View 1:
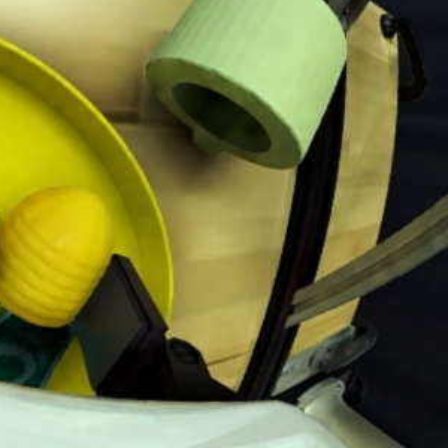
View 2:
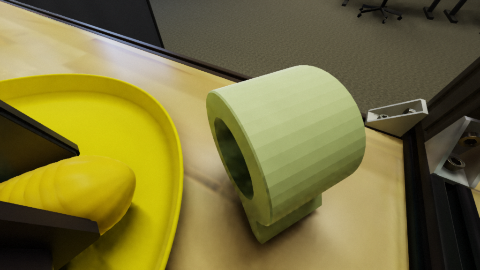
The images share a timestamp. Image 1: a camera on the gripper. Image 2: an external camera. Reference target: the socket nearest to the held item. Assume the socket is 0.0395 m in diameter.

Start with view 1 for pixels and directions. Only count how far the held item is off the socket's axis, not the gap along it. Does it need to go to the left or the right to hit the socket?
right

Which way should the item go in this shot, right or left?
It should go right.

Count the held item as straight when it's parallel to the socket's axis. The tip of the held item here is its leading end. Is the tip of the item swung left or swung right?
It's swung right.

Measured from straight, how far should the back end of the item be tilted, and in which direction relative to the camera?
9°, toward the camera

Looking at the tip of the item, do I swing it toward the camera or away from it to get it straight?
Away

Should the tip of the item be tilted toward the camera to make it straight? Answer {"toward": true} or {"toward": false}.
{"toward": false}
